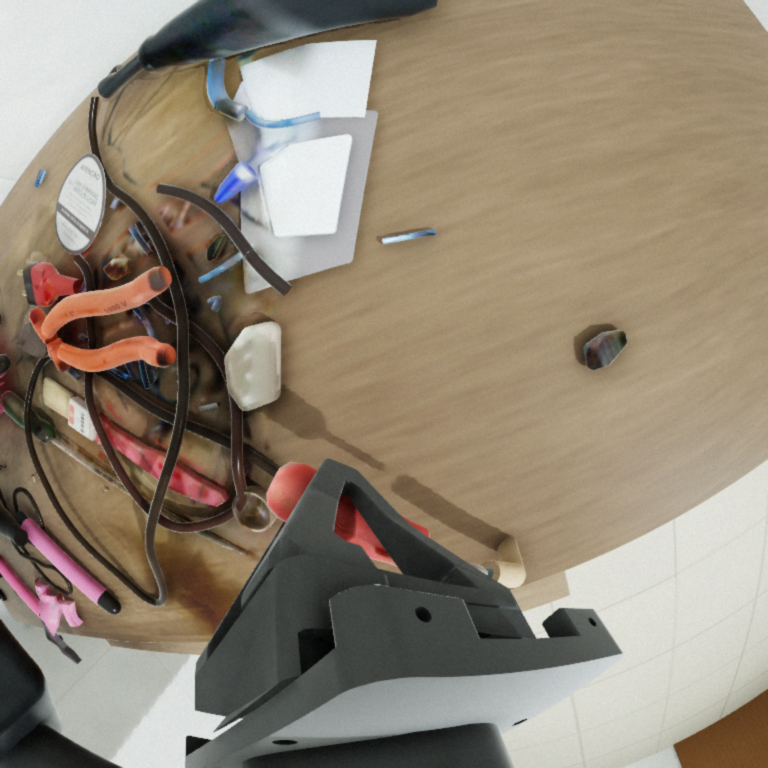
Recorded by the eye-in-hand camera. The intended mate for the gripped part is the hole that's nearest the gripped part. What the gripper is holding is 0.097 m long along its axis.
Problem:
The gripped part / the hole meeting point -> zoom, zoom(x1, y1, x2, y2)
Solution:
zoom(450, 540, 550, 640)
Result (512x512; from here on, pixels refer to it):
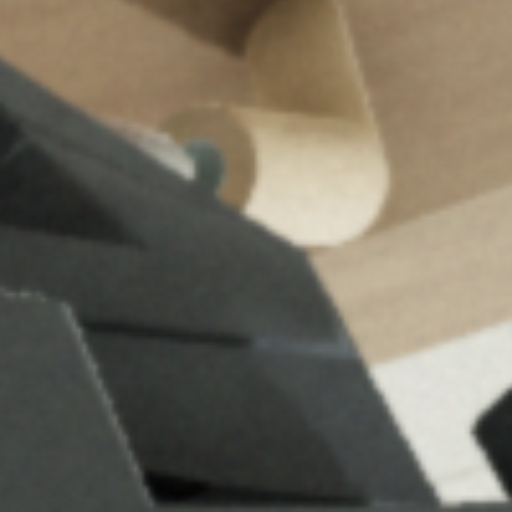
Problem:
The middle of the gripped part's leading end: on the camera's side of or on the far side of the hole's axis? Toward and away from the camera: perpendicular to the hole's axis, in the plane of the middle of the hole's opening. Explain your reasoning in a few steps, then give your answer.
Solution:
Leading end at (189, 173), hole at (197, 172)
Gap along the axis ≈ 5.6 mm
Pushed straight in, it lands at (224, 176)
Its miss has a component of 27.2 px towards the camera
Scale that way ≈ 9.65 px/mm
Offset = 27.2 / 9.65 = 2.8 mm
Answer: camera's side
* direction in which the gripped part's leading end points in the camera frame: [0.86, 0.48, 0.16]
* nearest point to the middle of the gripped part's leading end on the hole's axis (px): (161, 169)
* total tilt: 24°
